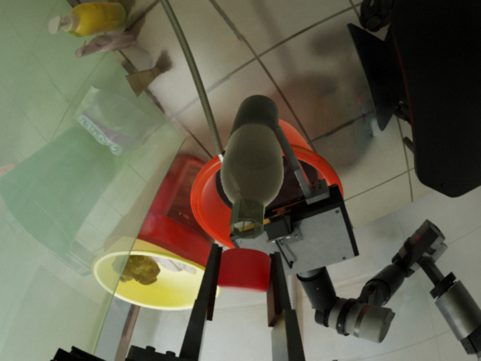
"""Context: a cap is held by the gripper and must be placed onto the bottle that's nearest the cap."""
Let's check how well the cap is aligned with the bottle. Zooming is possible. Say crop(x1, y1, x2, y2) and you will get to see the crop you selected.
crop(170, 160, 330, 320)
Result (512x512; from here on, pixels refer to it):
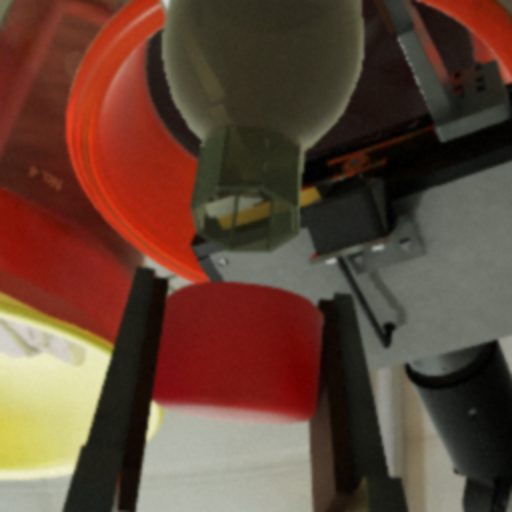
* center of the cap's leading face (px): (244, 302)
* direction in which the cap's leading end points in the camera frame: [0.11, -0.83, 0.55]
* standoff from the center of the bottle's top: 26.7 mm
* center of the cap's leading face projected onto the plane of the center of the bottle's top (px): (253, 201)
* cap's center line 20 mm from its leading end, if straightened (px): (236, 392)

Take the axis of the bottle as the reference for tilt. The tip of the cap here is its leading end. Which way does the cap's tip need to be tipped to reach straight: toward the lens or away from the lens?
Away from the lens, by 18°.

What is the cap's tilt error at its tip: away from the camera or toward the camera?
The tip is off by 18° toward the camera.

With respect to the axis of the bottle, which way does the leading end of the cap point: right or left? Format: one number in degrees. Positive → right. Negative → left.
+1

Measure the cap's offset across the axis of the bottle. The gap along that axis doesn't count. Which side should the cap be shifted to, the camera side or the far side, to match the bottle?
The far side, 7.3 mm.

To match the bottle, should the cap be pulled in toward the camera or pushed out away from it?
Pushed out

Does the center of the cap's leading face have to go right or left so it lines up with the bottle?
left
